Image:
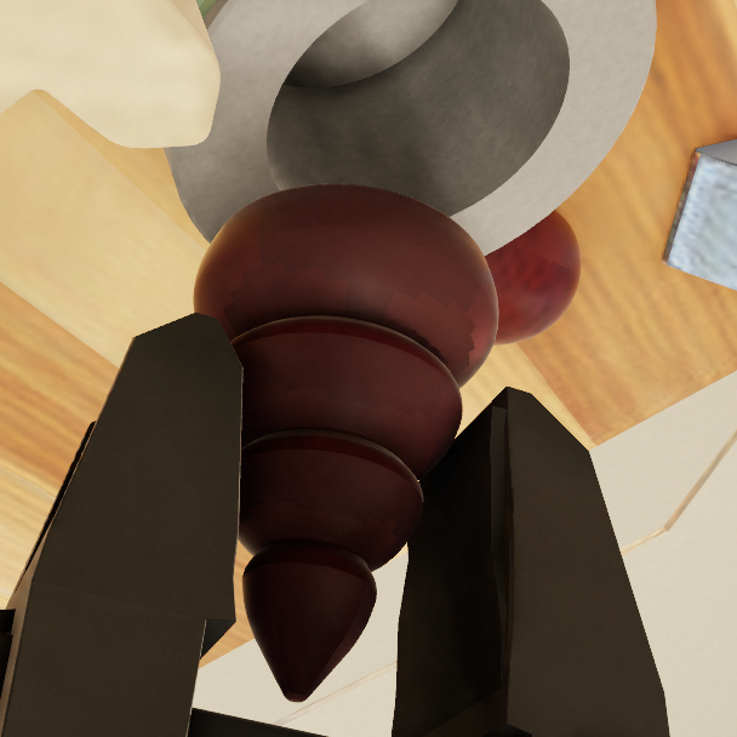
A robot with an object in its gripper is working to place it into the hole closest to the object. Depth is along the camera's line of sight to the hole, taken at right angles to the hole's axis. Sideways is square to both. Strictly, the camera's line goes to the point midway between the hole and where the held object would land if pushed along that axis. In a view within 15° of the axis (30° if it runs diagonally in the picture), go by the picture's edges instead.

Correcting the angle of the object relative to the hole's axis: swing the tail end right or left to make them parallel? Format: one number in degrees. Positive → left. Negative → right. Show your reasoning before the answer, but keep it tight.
Leading end at (351, 259)
50 mm back along its center line: (298, 675)
If it were straight, that would be at (514, 634)
The difference has a component of 214.8 px left
At about 10.47 px/mm, that's 214.8 / 10.47 = 20.5 mm
Its tail end leans asin(20.5 / 50) = 24° that way, so its leading end points right
So: -24
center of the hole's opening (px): (419, 116)
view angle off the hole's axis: 45°
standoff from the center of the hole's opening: 16.3 mm
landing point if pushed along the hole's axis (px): (311, 167)
